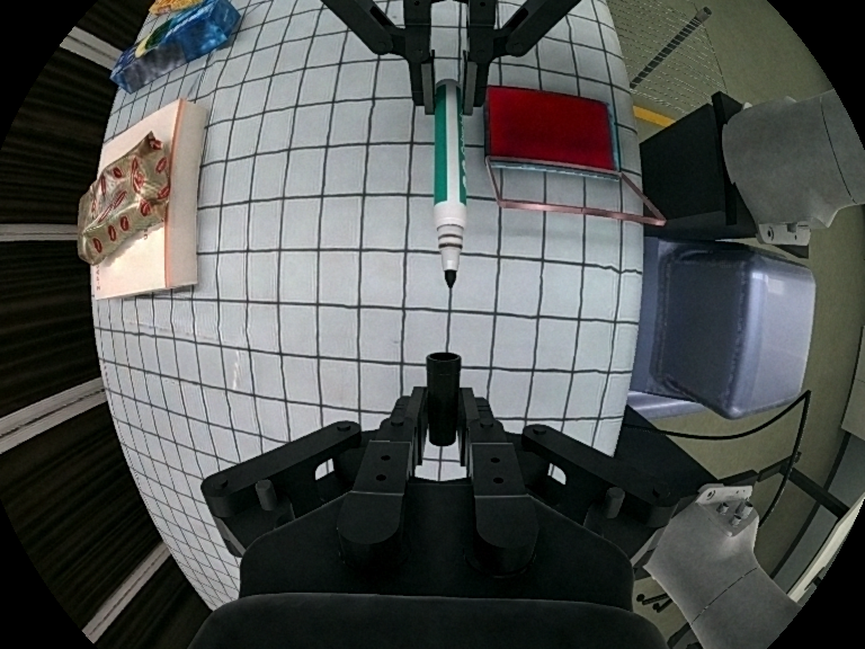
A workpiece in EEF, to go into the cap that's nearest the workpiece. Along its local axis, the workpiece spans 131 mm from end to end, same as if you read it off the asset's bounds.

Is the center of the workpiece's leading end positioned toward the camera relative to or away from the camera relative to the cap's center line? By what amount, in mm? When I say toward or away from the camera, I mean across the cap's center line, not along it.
8 mm away
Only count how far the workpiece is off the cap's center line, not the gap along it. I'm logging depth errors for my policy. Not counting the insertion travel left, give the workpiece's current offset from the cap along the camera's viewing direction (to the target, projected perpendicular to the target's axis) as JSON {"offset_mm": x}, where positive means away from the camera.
{"offset_mm": 8}
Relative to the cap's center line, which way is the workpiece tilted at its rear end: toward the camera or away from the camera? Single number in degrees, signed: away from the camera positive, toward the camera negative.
16.4
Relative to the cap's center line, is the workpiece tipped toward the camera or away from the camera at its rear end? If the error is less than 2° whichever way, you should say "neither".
Away
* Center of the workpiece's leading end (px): x=450, y=288
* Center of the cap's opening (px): x=443, y=356
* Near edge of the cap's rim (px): x=443, y=360
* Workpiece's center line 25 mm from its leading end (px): x=450, y=237
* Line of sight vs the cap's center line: 74.1°
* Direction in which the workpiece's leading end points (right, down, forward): [-0.01, 0.99, -0.11]
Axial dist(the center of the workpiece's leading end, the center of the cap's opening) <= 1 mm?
No
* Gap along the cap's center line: 30 mm
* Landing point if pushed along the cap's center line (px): x=449, y=351
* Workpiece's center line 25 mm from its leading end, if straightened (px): x=450, y=233
